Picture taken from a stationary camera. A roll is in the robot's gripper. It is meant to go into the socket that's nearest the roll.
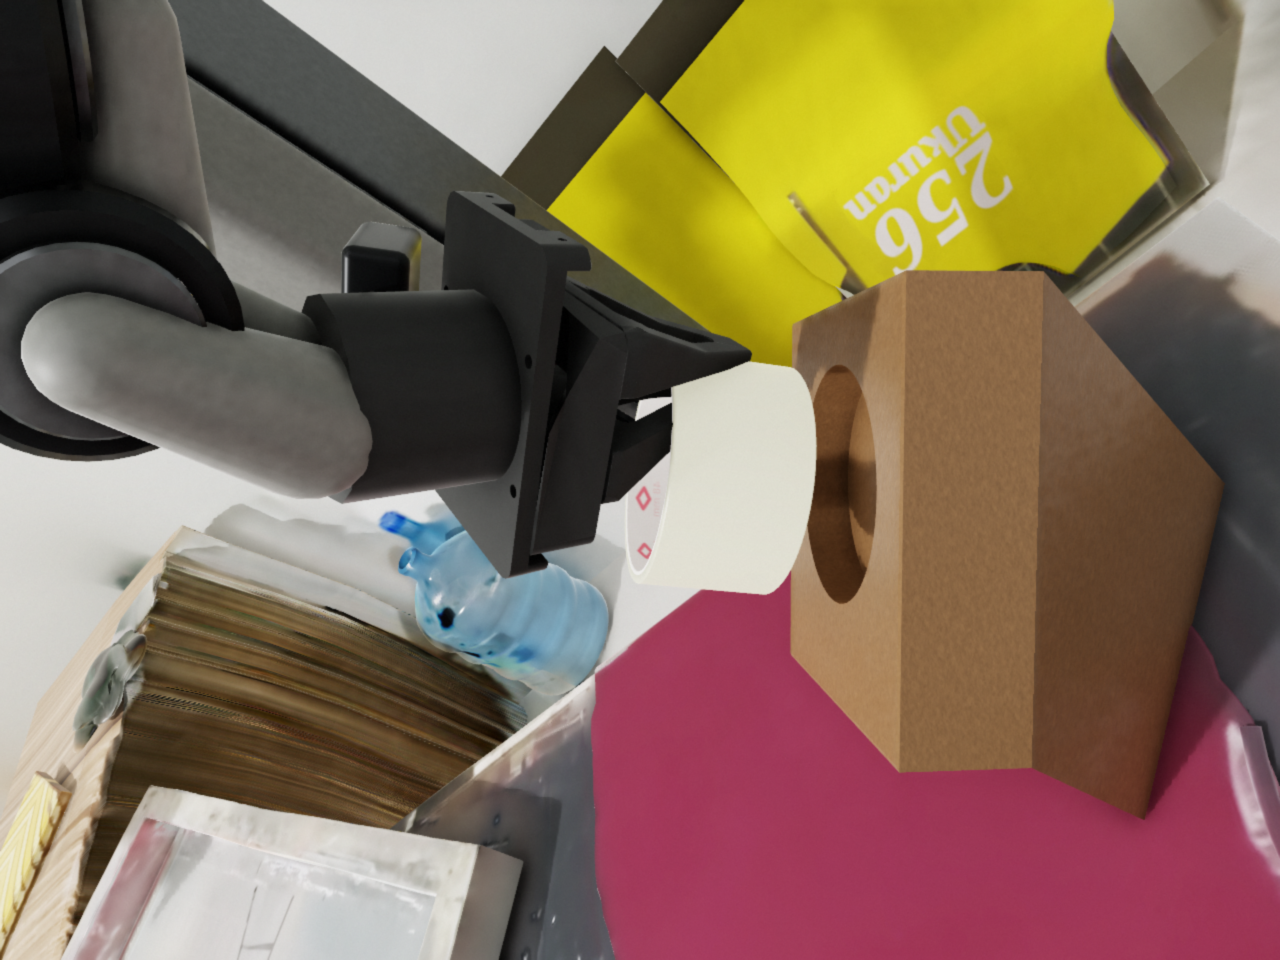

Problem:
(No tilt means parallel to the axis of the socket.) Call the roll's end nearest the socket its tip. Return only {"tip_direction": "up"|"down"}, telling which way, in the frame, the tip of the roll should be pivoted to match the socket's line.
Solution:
{"tip_direction": "up"}

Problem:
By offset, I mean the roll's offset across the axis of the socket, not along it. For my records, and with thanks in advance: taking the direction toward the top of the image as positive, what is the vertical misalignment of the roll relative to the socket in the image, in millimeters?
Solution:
+1.6 mm

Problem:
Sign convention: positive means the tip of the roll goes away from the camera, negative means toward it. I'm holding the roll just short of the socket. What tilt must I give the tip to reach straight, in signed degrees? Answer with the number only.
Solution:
-6.3

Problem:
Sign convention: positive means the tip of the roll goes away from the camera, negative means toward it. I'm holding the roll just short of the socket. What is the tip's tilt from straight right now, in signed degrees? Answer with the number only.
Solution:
6.3
